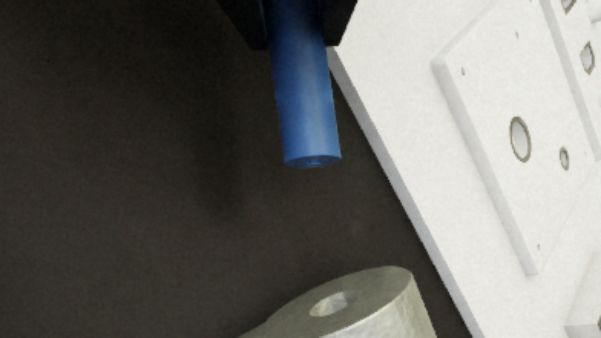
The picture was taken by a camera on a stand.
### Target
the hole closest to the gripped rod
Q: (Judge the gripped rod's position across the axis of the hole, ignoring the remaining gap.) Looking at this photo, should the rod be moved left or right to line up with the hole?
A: It should be moved left.
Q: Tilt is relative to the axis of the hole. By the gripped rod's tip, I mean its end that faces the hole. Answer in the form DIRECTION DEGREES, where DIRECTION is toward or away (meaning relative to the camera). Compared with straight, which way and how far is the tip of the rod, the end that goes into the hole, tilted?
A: toward 18
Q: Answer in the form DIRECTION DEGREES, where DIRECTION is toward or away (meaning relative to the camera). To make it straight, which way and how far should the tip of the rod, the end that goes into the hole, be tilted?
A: away 18
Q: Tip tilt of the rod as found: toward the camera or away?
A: As found, the tip is tilted 18° toward the camera.
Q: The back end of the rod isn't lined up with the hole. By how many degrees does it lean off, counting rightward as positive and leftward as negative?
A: +15°
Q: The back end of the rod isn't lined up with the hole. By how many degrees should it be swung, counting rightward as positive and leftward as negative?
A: -15°
